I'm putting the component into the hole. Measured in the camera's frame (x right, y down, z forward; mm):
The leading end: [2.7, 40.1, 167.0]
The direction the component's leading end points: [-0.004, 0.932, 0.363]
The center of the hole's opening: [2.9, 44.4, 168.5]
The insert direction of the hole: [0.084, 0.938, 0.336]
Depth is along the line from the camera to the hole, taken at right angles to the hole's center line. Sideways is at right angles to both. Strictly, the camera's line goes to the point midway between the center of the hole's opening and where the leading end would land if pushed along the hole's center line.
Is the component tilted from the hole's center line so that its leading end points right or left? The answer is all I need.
Left

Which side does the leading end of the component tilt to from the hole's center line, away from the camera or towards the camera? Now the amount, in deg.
Away, 2 deg

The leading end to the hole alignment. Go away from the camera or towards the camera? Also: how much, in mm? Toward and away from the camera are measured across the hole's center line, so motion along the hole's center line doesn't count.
0.0 mm
